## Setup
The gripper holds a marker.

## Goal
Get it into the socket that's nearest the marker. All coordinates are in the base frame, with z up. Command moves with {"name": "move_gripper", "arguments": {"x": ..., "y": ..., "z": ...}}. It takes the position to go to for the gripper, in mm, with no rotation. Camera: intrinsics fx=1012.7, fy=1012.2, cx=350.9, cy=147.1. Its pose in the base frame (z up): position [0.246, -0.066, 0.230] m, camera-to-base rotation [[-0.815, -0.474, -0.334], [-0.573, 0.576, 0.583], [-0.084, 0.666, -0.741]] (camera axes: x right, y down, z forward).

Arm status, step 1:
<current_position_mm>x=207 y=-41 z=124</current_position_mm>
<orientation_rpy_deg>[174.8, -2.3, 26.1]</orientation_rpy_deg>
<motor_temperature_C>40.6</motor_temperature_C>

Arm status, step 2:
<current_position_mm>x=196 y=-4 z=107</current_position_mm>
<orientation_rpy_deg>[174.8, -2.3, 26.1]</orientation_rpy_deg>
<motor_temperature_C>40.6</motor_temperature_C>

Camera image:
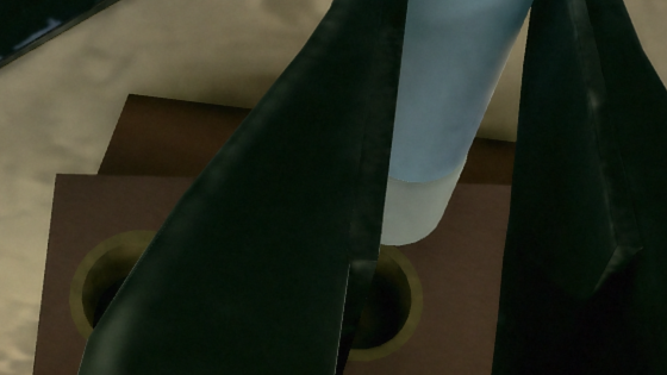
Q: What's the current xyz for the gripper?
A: x=196 y=-4 z=107
